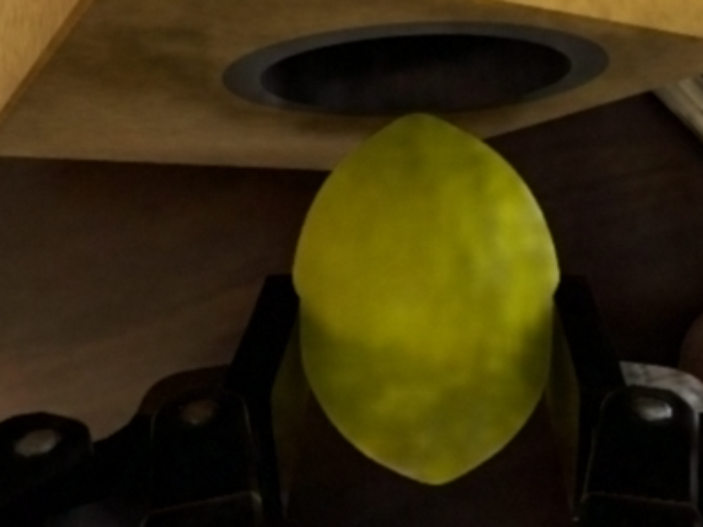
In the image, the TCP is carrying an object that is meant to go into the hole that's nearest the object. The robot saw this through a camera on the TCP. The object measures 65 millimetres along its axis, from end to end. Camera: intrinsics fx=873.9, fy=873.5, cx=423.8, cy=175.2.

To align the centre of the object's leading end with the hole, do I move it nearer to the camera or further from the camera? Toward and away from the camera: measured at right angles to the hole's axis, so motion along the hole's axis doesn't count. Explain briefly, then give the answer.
Leading end at [416, 113], hole at [415, 79]
Gap along the axis ≈ 2.3 mm
Pushed straight in, it lands at [416, 100]
Its miss has a component of 21.1 px further from the camera
Scale that way ≈ 1.41 px/mm
Offset = 21.1 / 1.41 = 15.0 mm
Answer: nearer

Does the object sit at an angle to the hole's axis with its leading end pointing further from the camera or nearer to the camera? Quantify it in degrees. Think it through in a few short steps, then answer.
If it were straight, the object would be seen about 78° from end-on
It's seen about 86° from end-on
Its back end leans 86 - 78 = 8° further from the camera, so its leading end points nearer to the camera
Answer: 8° nearer

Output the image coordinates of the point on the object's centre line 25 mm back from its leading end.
[423, 255]

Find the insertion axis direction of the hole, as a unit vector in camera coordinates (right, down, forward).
[-0.05, -0.99, 0.14]

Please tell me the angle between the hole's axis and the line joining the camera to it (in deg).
76

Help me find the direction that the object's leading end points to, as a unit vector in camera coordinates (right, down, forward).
[-0.05, -1.00, 0.00]

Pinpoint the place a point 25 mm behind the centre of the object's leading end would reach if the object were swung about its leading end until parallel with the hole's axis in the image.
[423, 256]
